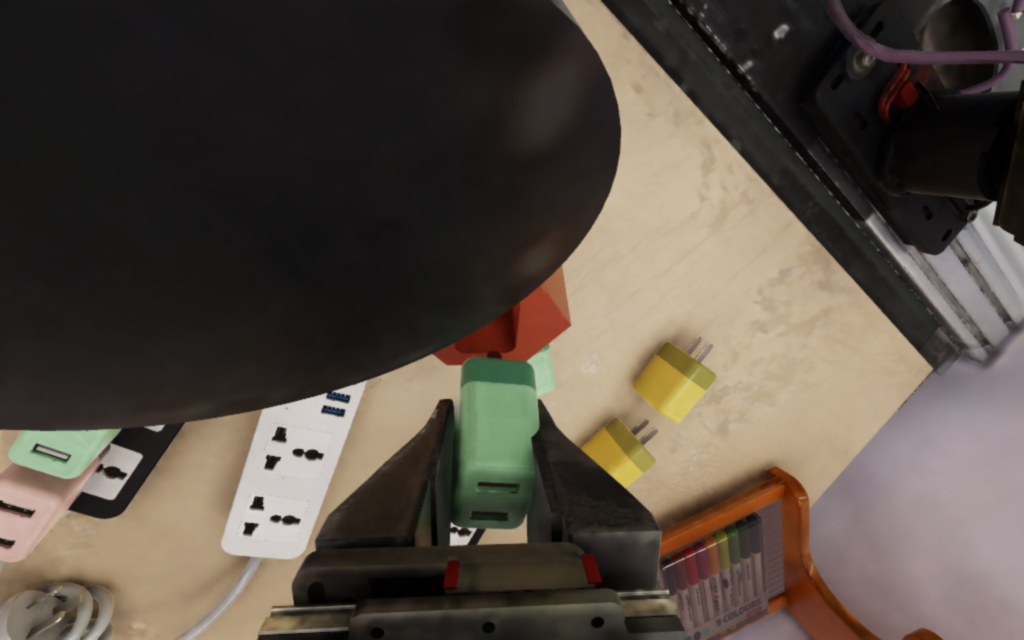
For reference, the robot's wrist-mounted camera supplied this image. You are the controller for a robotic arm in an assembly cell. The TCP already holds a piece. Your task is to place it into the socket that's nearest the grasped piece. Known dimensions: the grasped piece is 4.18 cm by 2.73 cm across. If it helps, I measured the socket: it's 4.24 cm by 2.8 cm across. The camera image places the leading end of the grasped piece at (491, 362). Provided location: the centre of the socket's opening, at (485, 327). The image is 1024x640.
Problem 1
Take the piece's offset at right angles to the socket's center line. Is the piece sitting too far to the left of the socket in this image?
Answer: No
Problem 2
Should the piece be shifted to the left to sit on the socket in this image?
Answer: Yes
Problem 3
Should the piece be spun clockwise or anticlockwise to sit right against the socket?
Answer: anticlockwise
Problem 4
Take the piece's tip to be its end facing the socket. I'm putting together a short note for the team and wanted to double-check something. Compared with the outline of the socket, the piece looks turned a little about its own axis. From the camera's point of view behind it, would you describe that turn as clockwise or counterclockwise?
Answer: Clockwise
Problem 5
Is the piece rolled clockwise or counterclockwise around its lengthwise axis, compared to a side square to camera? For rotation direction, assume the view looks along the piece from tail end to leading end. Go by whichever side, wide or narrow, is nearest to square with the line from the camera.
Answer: clockwise
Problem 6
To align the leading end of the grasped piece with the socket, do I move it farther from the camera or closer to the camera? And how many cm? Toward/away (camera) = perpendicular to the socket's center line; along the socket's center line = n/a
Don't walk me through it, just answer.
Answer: closer, 0.37 cm
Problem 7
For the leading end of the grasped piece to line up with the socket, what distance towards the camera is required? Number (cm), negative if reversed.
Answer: 0.37
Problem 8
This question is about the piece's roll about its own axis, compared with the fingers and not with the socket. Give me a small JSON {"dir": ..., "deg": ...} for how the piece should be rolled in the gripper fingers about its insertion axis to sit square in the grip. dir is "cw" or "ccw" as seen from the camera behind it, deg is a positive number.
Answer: {"dir": "ccw", "deg": 9}
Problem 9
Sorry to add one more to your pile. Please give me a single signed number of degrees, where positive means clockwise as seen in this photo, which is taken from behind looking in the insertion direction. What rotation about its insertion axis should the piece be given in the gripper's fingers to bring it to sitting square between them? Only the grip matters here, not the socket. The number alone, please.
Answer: -9
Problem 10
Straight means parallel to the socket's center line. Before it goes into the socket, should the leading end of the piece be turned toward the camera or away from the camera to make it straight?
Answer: toward
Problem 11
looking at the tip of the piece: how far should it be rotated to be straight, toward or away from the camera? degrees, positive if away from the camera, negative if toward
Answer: -14°
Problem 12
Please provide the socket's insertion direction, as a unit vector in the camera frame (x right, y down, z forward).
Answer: [-0.05, -0.81, 0.58]
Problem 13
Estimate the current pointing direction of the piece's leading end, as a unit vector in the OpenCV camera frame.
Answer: [-0.04, -0.65, 0.76]
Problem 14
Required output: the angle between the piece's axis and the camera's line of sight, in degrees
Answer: 46°
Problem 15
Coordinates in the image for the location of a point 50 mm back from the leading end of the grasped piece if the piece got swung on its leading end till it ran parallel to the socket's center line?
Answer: (495, 484)
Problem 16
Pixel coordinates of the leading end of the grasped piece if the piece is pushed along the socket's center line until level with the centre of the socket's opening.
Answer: (490, 332)
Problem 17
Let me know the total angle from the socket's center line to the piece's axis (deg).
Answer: 14°
